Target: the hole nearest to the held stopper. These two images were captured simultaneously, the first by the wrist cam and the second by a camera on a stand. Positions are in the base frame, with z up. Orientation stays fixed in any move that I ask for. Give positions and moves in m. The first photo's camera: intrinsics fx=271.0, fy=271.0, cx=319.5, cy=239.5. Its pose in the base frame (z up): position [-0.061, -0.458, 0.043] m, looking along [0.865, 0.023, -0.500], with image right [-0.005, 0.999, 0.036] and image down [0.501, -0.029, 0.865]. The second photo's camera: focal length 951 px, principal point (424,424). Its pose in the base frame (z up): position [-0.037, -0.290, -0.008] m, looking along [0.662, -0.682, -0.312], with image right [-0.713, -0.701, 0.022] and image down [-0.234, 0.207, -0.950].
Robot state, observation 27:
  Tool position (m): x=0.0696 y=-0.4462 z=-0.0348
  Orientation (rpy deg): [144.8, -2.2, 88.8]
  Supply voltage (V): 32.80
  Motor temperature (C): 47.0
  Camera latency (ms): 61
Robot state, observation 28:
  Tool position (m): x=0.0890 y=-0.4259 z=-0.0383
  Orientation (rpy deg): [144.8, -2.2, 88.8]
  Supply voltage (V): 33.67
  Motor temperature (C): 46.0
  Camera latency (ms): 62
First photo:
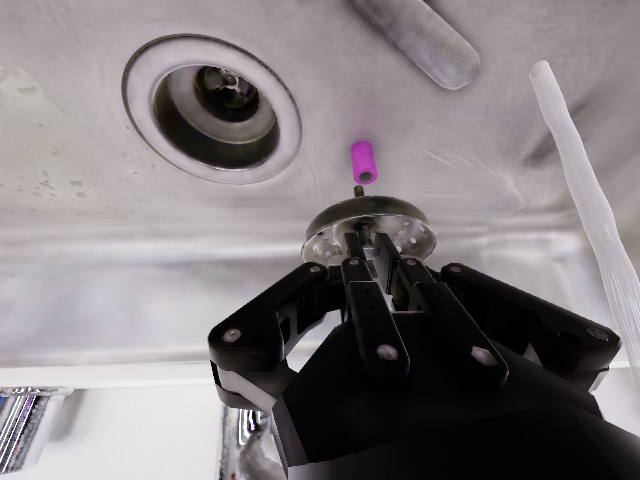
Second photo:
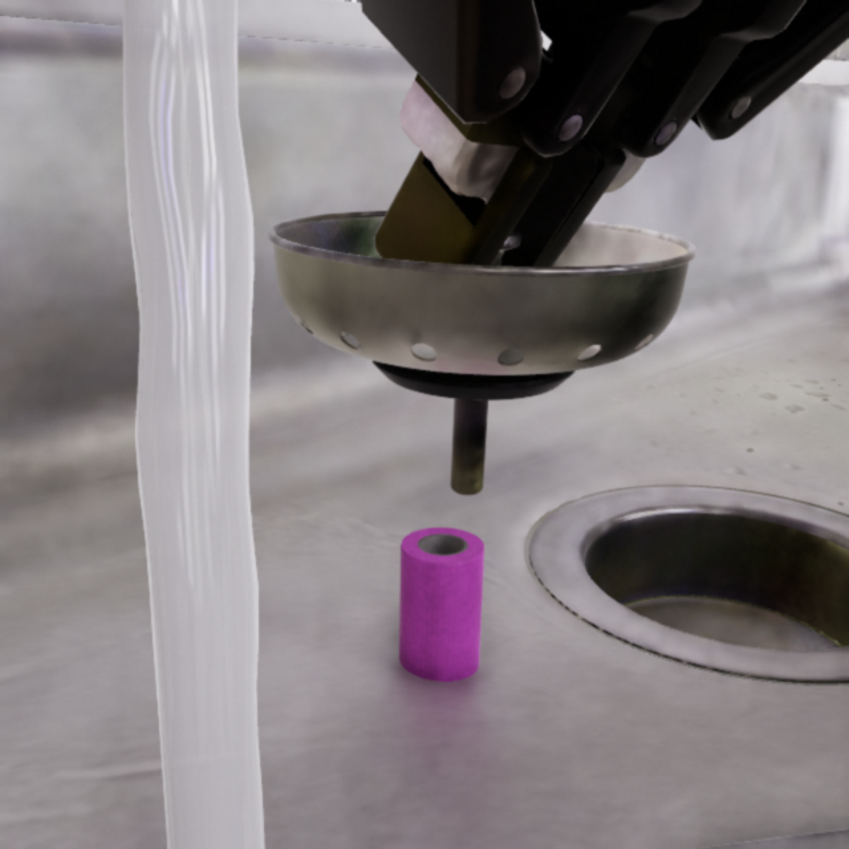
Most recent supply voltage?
33.67 V

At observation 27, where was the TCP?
x=0.0696 y=-0.4462 z=-0.0348

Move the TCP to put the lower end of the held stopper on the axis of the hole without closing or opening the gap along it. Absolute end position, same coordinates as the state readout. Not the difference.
x=0.0892 y=-0.4195 z=-0.0383
